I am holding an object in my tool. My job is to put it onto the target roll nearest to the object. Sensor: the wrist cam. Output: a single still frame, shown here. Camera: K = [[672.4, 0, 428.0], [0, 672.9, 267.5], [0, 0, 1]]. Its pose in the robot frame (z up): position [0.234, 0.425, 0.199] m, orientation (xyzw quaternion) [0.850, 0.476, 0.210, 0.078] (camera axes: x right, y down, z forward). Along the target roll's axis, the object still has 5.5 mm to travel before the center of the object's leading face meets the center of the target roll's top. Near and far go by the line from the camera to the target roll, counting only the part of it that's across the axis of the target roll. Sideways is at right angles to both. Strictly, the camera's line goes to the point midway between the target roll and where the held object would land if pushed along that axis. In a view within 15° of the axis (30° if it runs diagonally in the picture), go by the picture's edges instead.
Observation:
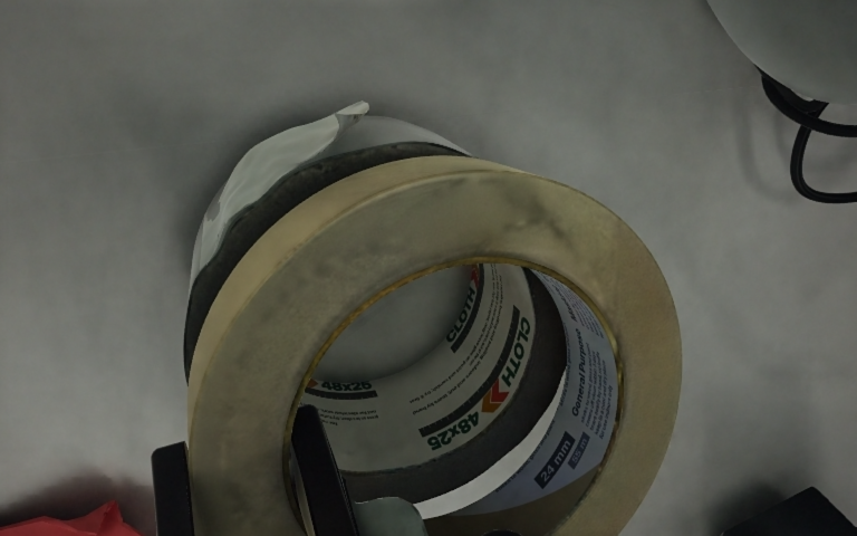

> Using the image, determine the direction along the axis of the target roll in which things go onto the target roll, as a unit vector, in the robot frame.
[0.00, 0.00, -1.00]

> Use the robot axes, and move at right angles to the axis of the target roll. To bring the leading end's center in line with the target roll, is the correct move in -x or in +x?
-x

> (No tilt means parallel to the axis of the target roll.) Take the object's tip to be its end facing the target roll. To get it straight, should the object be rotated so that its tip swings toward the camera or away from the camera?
Toward the camera

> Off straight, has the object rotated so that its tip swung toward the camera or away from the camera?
Away from the camera

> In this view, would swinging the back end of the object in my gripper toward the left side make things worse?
No

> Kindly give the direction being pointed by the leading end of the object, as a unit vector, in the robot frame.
[0.02, -0.09, -1.00]

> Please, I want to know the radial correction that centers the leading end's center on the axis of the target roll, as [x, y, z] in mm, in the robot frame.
[-11.9, -1.8, 0.0]

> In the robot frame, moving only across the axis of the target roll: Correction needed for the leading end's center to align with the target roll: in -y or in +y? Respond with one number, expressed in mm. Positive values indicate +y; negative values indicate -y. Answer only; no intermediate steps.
-1.8

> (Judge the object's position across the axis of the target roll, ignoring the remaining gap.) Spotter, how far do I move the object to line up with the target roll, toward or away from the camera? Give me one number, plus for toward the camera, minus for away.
+11.8 mm

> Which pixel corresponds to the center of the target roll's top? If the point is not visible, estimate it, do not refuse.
[397, 346]

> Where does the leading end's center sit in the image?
[430, 385]

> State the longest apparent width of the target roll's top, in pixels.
411 px

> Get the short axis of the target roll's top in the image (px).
353 px

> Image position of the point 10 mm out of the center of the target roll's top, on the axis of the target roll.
[407, 364]

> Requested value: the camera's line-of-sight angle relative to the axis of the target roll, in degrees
30 degrees

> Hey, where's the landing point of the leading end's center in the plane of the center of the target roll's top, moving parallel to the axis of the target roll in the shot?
[424, 375]

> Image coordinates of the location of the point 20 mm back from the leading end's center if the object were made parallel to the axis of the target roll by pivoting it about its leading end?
[455, 429]

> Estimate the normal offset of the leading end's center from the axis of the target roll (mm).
12.1 mm
